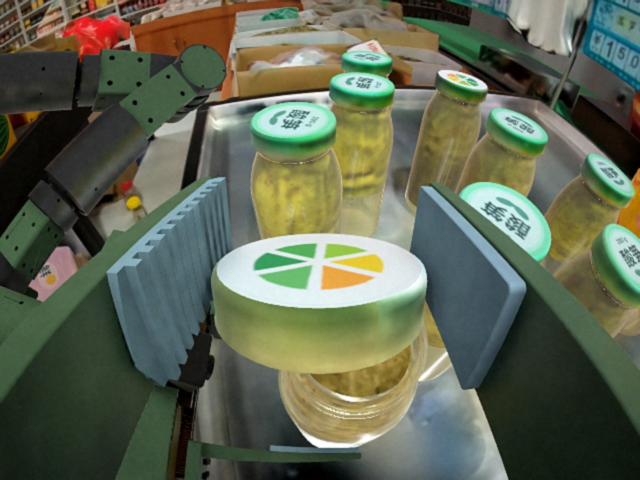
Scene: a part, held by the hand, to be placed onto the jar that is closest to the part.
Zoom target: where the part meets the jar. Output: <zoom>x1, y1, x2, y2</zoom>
<zoom>130, 120, 490, 480</zoom>
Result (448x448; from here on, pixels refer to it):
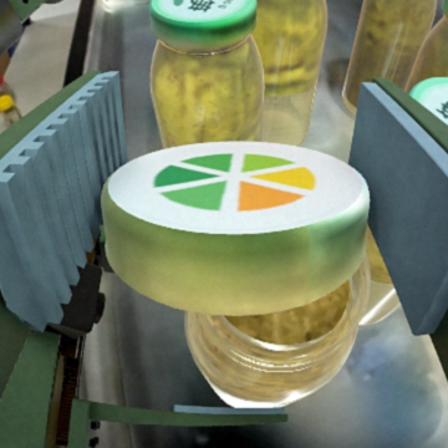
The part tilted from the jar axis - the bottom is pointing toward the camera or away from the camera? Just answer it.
toward
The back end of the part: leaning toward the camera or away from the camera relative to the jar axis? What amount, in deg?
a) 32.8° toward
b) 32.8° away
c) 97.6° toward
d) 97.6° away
b
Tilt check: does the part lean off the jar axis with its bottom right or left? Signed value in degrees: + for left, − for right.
-5.4
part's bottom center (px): (235, 233)
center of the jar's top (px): (286, 268)
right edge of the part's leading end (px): (363, 238)
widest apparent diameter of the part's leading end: 259 px
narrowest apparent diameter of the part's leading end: 131 px
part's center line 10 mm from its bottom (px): (235, 188)
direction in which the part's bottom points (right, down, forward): [0.01, 0.96, 0.28]
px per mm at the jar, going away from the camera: 3.7
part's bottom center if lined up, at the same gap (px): (296, 233)
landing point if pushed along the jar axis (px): (235, 268)
